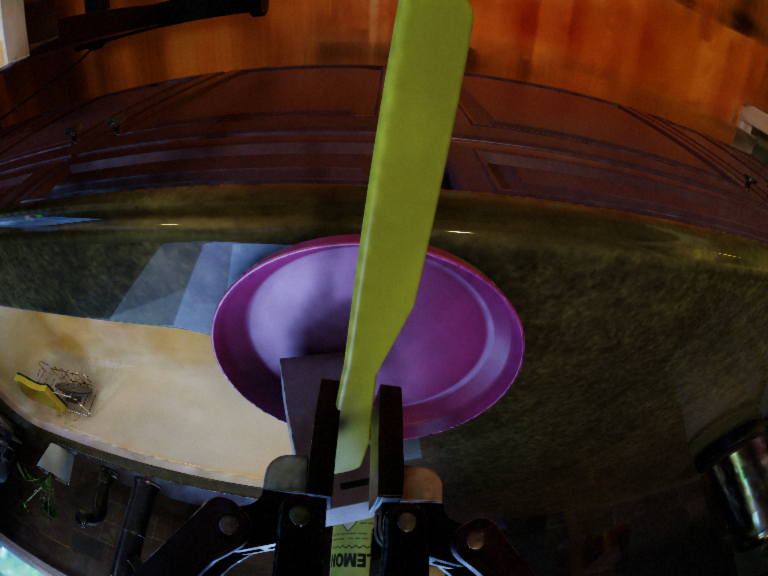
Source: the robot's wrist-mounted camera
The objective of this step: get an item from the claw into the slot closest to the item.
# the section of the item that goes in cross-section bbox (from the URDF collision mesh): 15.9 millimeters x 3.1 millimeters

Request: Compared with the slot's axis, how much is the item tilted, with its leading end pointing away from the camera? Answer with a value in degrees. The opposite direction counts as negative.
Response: 1
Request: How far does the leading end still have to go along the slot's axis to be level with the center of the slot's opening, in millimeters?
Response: 25 mm
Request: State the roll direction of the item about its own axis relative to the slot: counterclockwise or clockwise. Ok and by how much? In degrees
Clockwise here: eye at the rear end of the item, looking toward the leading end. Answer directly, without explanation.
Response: counterclockwise, 2 degrees
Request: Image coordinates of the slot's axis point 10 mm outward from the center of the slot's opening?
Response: (358, 477)
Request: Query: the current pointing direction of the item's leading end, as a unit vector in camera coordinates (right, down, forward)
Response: [-0.15, 0.73, 0.67]
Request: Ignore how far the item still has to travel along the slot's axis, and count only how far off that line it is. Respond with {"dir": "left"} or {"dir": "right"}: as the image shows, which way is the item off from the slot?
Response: {"dir": "left"}
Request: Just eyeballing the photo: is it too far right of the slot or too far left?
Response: It's too far left.
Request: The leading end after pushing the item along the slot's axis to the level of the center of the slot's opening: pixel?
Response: (340, 485)
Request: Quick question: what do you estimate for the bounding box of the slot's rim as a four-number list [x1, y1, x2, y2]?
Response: [339, 477, 372, 490]
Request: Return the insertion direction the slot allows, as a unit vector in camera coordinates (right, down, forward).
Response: [-0.17, 0.74, 0.65]
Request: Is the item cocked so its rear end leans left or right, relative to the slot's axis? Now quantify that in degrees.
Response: left, 1 degree
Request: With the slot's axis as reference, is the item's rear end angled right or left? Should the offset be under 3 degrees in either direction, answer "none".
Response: none
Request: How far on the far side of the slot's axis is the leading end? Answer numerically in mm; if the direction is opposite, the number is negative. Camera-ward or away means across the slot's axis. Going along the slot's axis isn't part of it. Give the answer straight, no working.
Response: -3
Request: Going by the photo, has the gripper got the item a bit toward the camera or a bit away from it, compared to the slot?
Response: A bit toward the camera, 3 mm.
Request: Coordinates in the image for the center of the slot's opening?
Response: (356, 483)
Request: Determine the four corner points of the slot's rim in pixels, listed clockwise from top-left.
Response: (339, 483), (370, 477), (372, 483), (340, 490)
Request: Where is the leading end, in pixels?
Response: (344, 469)
